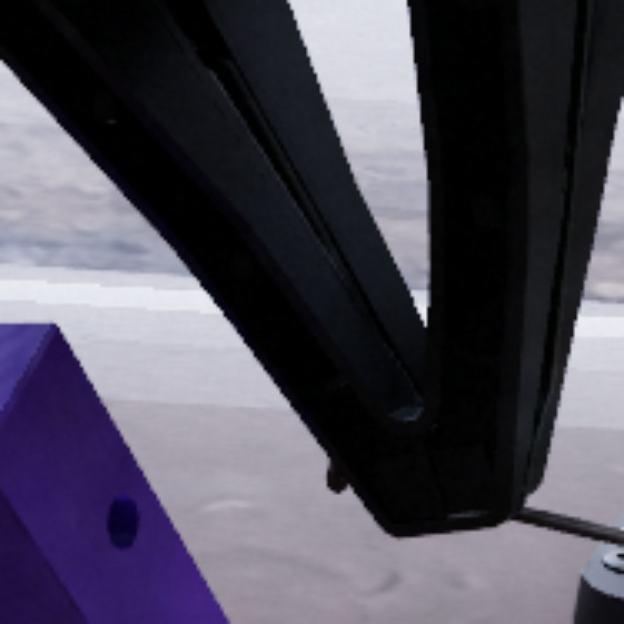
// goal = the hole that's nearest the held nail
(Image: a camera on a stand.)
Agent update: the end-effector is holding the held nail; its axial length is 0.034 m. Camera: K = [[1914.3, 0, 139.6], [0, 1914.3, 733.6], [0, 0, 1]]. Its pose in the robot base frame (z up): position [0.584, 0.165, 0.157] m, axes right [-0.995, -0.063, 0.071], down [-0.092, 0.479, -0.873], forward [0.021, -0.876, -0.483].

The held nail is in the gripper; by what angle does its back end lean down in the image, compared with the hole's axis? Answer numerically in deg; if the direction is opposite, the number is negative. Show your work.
Leading end at (337, 471)
20 mm back along its center line: (518, 513)
If it were straight, that would be at (525, 477)
The difference has a component of 35.9 px down in the image
At about 10.69 px/mm, that's 35.9 / 10.69 = 3.4 mm
Its back end leans asin(3.4 / 20) = 10° that way, so its leading end points up in the image
=> 10
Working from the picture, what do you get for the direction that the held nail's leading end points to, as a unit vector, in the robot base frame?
[0.83, -0.55, -0.08]
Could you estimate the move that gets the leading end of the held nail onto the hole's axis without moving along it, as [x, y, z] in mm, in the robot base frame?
[2.3, 6.2, -4.2]
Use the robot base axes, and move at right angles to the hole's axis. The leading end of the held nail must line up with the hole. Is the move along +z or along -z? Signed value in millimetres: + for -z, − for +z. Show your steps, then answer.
Move down in the image ≈ 6.1 mm, along [-0.05, 0.37, -0.93]
Move farther from the camera ≈ -4.9 mm, along [-0.52, -0.80, -0.29]
z: 6.1 × -0.93 + -4.9 × -0.29 = -4.3 mm
=> 4.3
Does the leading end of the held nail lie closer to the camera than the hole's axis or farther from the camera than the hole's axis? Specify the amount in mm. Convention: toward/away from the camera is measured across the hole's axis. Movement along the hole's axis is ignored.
farther, 4.9 mm
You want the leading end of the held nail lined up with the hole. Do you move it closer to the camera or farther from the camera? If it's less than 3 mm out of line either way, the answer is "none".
closer
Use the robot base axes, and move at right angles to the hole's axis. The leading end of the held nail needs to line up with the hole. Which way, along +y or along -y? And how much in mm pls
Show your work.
Move down in the image ≈ 6.1 mm, along [-0.05, 0.37, -0.93]
Move farther from the camera ≈ -4.9 mm, along [-0.52, -0.80, -0.29]
y: 6.1 × 0.37 + -4.9 × -0.8 = 6.2 mm
=> +y, 6.2 mm
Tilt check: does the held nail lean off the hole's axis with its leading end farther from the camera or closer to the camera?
farther
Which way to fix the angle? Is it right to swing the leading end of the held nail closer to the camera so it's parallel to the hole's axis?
yes
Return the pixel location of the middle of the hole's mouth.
(123, 522)
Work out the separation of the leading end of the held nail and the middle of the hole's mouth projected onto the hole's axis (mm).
22.2 mm
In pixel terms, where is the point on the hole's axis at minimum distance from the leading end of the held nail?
(310, 532)
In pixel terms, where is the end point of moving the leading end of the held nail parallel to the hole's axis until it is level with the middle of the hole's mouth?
(151, 465)
